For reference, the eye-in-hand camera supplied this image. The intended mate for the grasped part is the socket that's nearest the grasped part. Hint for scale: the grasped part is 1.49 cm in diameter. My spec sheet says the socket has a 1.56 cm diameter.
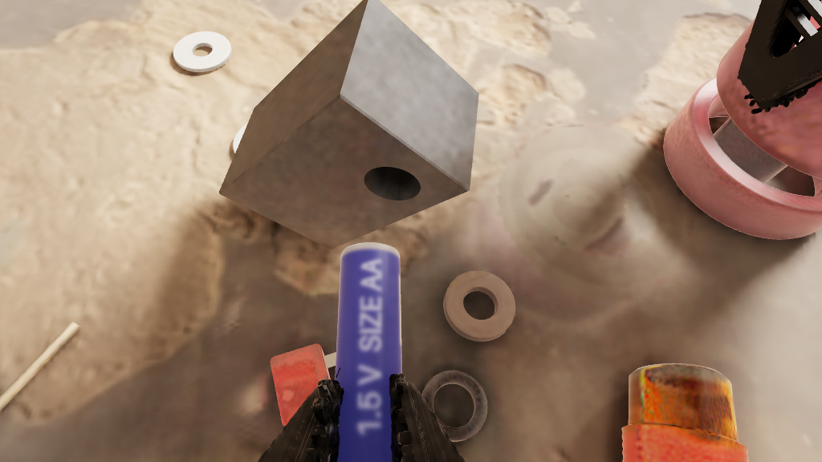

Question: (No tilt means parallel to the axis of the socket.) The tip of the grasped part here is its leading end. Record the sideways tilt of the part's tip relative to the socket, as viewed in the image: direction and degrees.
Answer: Left, 10°
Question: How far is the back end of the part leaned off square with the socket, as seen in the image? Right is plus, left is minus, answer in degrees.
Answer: 10°
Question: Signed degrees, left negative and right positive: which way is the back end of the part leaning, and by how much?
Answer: +10°
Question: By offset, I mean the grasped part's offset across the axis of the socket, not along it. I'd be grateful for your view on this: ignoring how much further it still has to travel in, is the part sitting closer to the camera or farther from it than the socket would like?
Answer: farther
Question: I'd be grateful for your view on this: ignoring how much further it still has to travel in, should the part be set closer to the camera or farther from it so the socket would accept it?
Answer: closer
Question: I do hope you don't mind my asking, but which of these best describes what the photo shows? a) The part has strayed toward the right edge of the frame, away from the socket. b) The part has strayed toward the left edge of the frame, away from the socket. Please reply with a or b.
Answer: b
